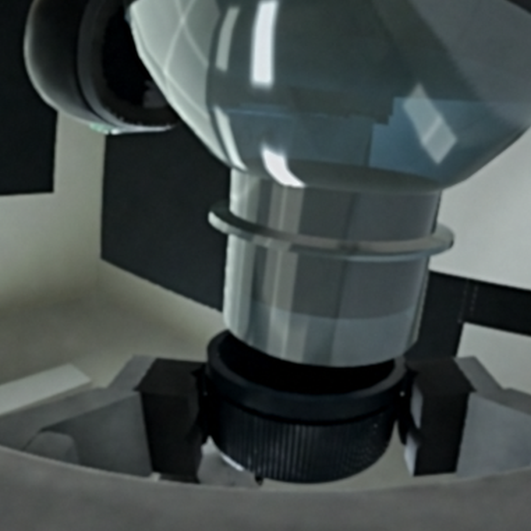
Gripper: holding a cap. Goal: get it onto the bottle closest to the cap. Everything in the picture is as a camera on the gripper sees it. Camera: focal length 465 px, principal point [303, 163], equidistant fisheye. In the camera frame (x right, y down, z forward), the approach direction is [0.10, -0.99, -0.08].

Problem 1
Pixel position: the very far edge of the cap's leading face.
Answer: [311, 319]
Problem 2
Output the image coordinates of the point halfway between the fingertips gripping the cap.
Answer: [304, 391]
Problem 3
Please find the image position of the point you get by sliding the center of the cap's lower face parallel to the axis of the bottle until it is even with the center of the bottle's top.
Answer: [313, 298]
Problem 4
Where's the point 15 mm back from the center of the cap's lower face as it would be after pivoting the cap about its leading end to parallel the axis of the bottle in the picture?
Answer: [299, 413]
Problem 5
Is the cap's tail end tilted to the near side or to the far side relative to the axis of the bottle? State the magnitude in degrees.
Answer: Near side, 4 degrees
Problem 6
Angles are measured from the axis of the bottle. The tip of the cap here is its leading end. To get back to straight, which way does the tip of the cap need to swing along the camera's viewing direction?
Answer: Toward the camera
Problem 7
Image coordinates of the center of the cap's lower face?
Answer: [306, 352]
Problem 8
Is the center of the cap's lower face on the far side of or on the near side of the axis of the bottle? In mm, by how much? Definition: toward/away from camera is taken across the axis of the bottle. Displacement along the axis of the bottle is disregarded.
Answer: Far side, 9.5 mm
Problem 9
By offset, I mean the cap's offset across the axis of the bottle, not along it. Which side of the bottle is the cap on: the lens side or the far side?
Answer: the far side
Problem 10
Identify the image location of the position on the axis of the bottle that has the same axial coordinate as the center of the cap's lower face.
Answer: [313, 377]
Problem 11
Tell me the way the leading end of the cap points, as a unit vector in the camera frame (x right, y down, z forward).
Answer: [0.08, -1.00, -0.01]
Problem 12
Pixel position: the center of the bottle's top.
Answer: [321, 319]
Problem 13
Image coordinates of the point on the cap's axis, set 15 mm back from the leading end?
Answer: [300, 415]
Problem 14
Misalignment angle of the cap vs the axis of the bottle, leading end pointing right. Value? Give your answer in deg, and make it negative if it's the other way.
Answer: -2
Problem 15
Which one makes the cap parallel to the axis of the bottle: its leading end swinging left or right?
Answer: Right
